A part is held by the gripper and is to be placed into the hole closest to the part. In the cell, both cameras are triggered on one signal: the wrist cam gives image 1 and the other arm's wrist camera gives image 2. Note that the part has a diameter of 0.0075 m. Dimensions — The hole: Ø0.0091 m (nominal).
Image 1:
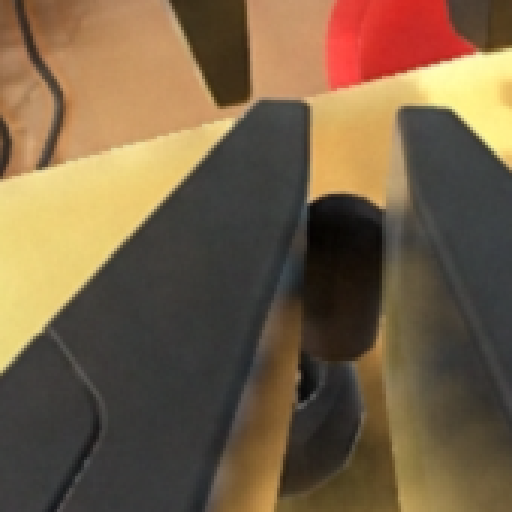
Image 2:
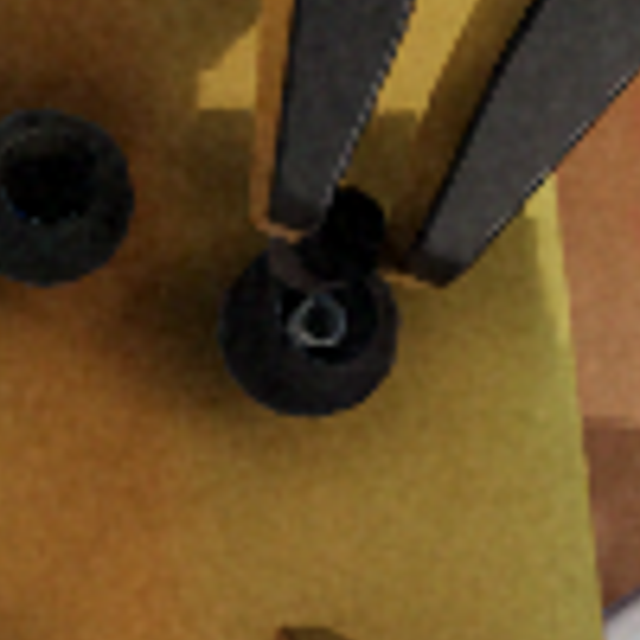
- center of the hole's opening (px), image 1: [274, 367]
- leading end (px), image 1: [334, 332]
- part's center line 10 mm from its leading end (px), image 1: [342, 245]
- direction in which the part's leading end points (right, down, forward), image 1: [-0.01, 0.76, 0.65]
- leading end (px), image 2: [309, 248]
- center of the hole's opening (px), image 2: [327, 314]
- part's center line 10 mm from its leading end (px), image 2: [334, 237]
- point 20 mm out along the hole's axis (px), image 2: [398, 263]
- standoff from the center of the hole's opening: 9 mm
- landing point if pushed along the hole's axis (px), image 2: [283, 274]
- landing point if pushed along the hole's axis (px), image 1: [329, 389]
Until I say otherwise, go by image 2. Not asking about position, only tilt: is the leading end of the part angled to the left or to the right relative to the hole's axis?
right
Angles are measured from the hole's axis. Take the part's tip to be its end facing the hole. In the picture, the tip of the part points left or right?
right
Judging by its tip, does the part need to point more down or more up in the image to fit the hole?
down
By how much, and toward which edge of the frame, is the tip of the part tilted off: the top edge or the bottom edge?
10° toward the top edge
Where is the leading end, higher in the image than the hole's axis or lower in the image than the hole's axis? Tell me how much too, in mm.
higher, 4 mm
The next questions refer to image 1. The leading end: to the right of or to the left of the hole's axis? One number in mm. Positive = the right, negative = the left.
+5
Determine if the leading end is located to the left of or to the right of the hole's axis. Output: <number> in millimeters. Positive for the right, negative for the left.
+5
